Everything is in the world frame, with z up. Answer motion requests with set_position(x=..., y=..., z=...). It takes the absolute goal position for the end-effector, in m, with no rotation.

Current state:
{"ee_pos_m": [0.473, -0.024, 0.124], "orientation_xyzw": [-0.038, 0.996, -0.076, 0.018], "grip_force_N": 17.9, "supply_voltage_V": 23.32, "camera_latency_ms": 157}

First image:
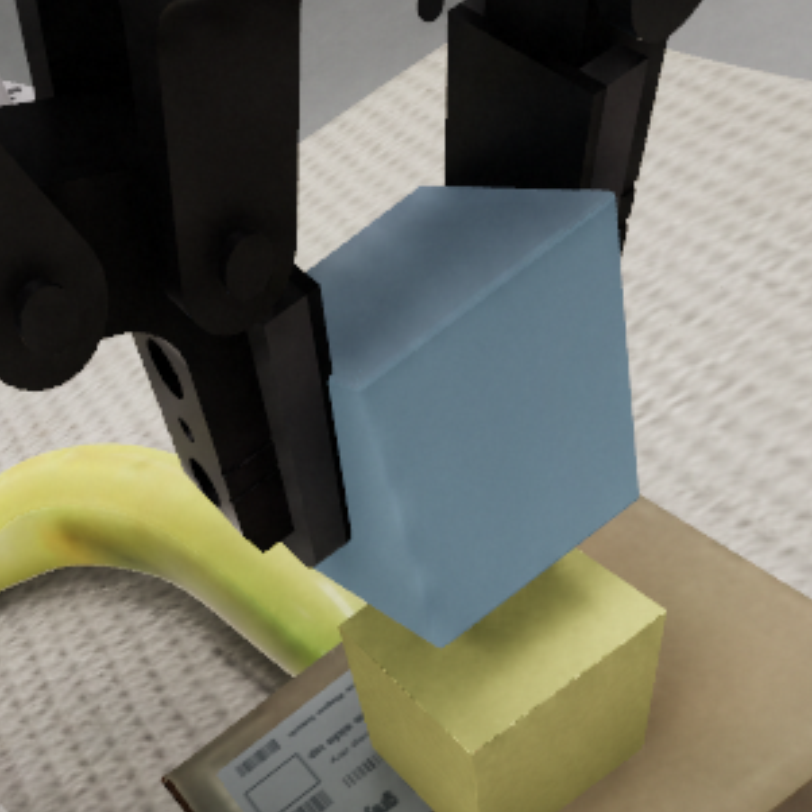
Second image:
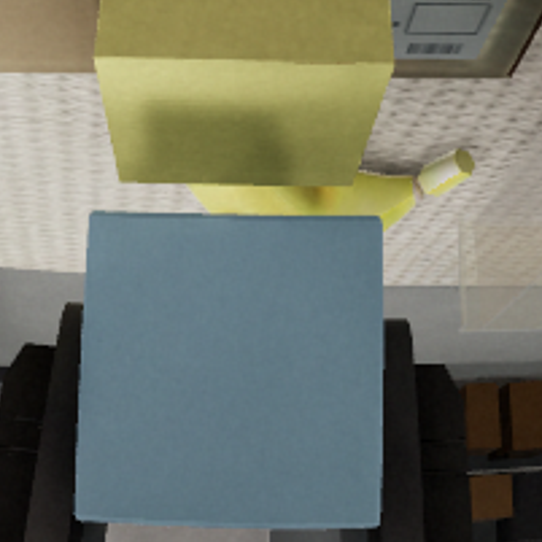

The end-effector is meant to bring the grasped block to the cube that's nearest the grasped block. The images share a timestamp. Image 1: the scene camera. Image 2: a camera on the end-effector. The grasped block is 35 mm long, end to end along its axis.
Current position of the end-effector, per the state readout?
[0.473, -0.024, 0.124]
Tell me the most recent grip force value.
17.9 N
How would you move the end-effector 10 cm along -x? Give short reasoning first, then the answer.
Now at [0.473, -0.024, 0.124]
Move by [-0.100, 0.000, 0.000]
x: 0.473 - 0.100 = 0.373
y: -0.024 + 0.000 = -0.024
z: 0.124 + 0.000 = 0.124
Answer: set_position(x=0.373, y=-0.024, z=0.124)
